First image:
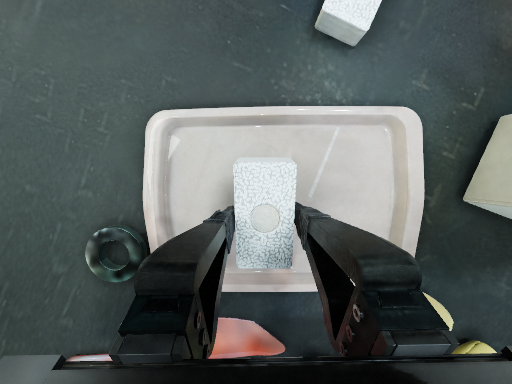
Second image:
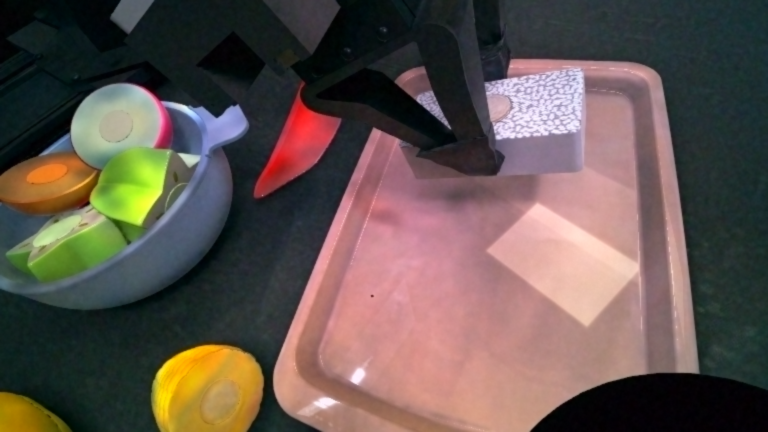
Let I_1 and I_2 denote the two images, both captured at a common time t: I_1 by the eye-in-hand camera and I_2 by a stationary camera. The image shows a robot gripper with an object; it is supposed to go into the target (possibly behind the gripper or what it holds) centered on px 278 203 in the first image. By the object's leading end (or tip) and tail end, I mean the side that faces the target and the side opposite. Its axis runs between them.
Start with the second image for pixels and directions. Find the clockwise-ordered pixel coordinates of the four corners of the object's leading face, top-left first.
(431, 126), (586, 108), (583, 172), (414, 180)

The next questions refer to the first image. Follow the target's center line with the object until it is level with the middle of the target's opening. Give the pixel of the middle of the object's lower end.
(262, 202)

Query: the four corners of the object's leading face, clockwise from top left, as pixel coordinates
(236, 157), (291, 157), (287, 251), (239, 251)

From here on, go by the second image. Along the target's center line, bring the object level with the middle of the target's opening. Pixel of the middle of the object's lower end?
(496, 180)

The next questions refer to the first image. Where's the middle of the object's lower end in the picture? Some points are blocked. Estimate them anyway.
(263, 207)

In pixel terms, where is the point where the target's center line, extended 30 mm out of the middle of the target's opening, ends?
(283, 210)

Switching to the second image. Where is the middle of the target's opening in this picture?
(491, 201)

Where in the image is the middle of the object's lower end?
(496, 146)

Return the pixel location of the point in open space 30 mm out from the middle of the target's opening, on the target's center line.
(489, 157)

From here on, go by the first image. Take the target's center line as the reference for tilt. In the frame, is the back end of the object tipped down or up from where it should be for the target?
down

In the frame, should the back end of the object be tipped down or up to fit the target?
up
